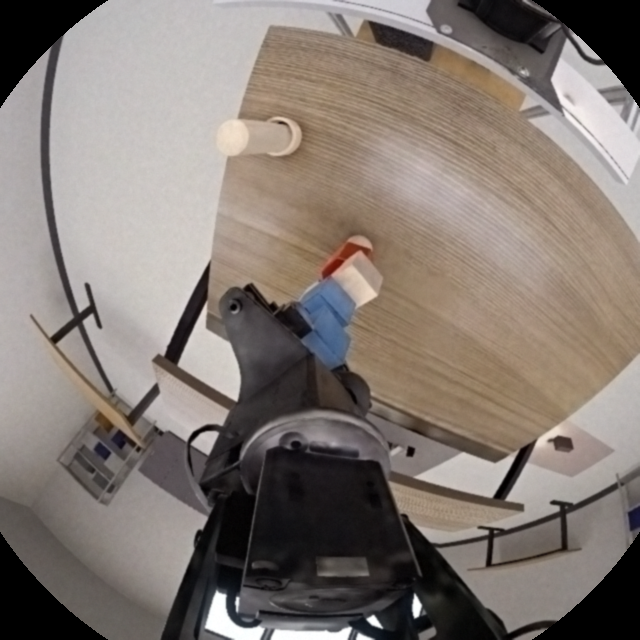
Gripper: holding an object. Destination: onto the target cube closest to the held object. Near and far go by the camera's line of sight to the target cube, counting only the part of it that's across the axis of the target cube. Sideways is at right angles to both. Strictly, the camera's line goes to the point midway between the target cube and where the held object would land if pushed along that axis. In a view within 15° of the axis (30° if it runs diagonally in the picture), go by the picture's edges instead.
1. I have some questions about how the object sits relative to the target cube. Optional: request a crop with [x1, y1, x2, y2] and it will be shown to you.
[260, 280, 370, 390]
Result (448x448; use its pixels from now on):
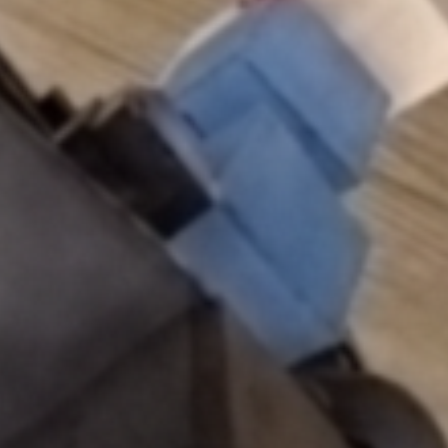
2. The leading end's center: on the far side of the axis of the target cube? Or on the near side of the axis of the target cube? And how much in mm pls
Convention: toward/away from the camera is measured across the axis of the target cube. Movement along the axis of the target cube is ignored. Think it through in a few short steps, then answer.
Leading end at (248, 215), target cube at (238, 160)
Gap along the axis ≈ 6.4 mm
Pushed straight on, it lands at (260, 192)
Its miss has a component of 18.2 px to the far side
Scale that way ≈ 4.61 px/mm
Offset = 18.2 / 4.61 = 3.9 mm
So: Far side, 3.9 mm
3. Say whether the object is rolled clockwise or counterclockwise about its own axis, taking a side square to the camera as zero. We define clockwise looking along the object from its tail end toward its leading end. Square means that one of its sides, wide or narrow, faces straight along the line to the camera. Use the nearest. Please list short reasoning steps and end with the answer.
Across its leading end, its midline runs from (193, 146) to (301, 282)
Square to the camera, that would run from (169, 173) to (327, 258)
So it's rolled about 27° clockwise
So: Clockwise
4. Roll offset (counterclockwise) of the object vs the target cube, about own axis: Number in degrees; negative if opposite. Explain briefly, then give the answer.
Across its leading end, its midline runs from (193, 146) to (301, 282)
Matched to the target cube, that would run from (190, 148) to (305, 280)
So it's rolled about 3° clockwise
So: -3
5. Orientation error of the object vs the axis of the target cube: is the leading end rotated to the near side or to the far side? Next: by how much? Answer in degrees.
Far side, 10°
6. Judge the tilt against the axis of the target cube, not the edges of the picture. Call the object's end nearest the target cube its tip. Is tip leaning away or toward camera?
away
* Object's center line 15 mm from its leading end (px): (223, 263)
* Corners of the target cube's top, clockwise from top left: (119, 137), (239, 48), (364, 185), (237, 257)
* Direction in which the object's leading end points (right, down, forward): [0.26, -0.43, 0.86]
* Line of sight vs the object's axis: 32°
